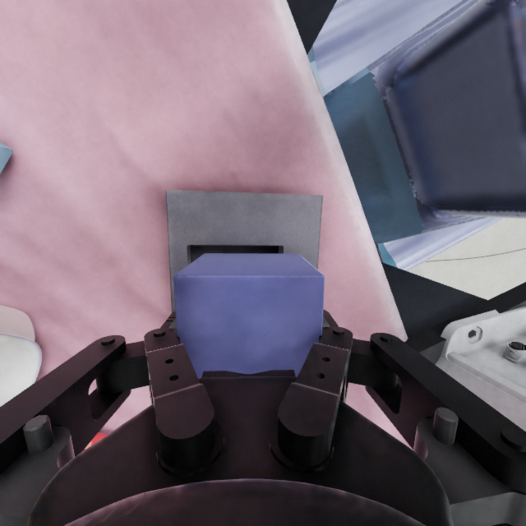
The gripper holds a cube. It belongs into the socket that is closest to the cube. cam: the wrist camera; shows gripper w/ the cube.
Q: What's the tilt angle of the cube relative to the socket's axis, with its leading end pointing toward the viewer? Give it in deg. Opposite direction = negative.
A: -3
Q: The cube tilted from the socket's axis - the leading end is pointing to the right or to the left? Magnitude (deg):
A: 6 deg right
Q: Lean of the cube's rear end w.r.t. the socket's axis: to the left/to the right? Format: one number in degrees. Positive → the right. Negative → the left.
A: -6
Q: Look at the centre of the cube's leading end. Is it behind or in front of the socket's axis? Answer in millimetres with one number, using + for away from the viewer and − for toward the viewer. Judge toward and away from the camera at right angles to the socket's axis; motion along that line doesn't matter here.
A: 6
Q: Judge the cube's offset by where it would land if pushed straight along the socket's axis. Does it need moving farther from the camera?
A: No.
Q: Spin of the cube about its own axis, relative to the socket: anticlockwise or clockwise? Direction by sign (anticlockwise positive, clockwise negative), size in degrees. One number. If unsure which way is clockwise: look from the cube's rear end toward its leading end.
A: 1
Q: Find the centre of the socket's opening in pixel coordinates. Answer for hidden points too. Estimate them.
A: (236, 294)
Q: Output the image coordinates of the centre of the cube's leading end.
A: (251, 302)
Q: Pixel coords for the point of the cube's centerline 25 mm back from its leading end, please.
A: (251, 315)
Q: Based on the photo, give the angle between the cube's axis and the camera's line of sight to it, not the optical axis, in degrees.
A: 19
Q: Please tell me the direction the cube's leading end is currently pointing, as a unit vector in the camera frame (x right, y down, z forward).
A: [-0.03, -0.18, 0.98]
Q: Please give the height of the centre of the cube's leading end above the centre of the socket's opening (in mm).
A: 6
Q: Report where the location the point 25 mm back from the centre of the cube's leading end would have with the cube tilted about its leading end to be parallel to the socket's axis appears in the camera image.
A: (255, 316)
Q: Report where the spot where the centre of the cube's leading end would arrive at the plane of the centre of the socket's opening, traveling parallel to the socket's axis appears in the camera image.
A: (251, 299)
